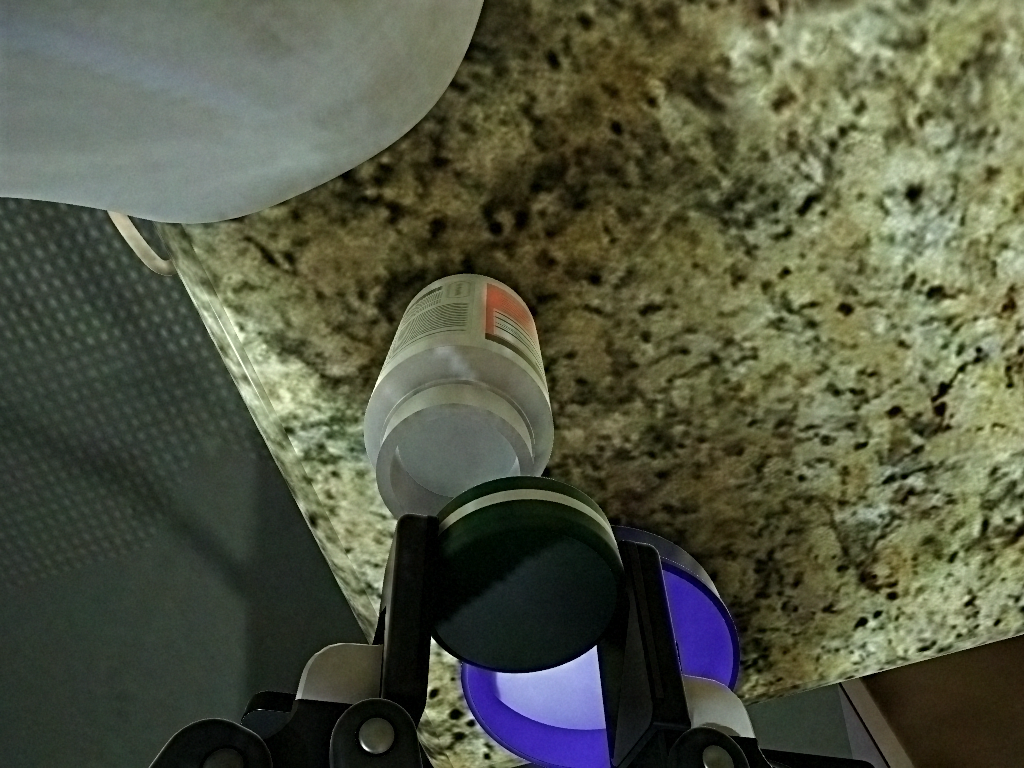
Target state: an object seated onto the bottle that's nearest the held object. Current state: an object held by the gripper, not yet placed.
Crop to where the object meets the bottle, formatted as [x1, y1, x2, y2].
[260, 350, 670, 760]
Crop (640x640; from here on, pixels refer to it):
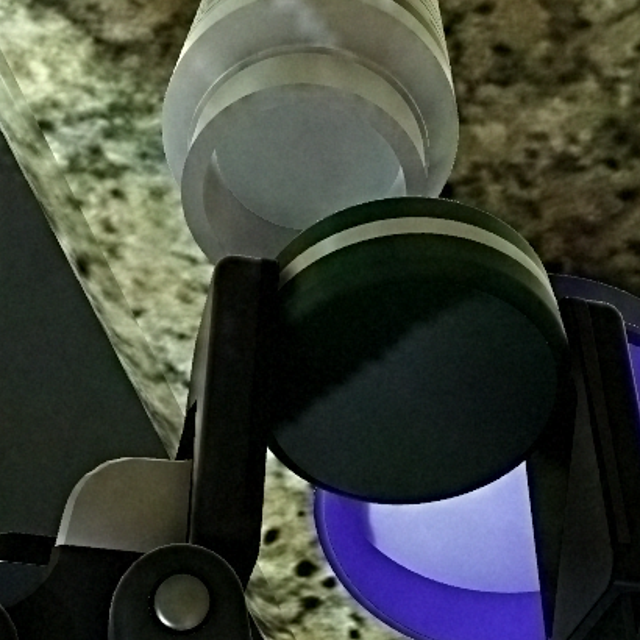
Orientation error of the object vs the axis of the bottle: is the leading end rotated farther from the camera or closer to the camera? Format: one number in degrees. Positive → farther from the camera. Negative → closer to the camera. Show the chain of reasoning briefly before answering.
If it were straight, the object would be seen about 35° from end-on
It's seen about 41° from end-on
Its rear end leans 41 - 35 = 6° farther from the camera, so its leading end points closer to the camera
=> -6
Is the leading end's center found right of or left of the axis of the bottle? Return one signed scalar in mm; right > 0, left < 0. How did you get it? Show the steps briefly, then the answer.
Leading end at (402, 319), bottle at (304, 196)
Gap along the axis ≈ 27.5 mm
Pushed straight on, it lands at (397, 213)
Its miss has a component of 92.6 px right
Scale that way ≈ 6.53 px/mm
Offset = 92.6 / 6.53 = 14.2 mm
=> +14.2
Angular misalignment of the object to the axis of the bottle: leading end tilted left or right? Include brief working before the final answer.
Leading end at (402, 319)
10 mm back along its center line: (409, 373)
If it were straight, that would be at (405, 367)
The difference has a component of 4.6 px right
At about 8.1 px/mm, that's 4.6 / 8.1 = 0.6 mm
Its rear end leans asin(0.6 / 10) = 3° that way, so its leading end points left
=> left
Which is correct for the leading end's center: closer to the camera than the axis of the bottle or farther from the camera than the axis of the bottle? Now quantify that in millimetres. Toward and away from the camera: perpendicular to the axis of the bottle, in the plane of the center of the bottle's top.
2.8 mm farther
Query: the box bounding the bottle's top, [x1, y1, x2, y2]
[179, 82, 428, 301]
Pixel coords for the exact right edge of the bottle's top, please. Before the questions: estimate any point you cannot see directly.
(428, 198)
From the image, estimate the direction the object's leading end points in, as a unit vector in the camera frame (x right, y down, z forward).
[-0.08, -0.47, 0.88]
